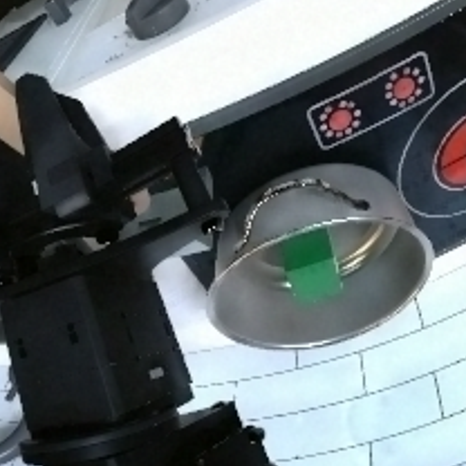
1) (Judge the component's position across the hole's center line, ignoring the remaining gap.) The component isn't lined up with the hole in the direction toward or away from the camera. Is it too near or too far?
Too near
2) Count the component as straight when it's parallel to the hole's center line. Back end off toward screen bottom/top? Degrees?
Toward screen top, 3°
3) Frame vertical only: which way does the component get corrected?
Toward the bottom
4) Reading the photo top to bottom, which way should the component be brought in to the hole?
Toward the bottom
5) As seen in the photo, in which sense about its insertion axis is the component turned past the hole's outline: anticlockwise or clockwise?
anticlockwise
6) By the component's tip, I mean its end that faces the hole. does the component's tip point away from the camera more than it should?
no
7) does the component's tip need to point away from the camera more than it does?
yes
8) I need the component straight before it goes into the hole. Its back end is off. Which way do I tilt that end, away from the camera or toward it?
Toward the camera.
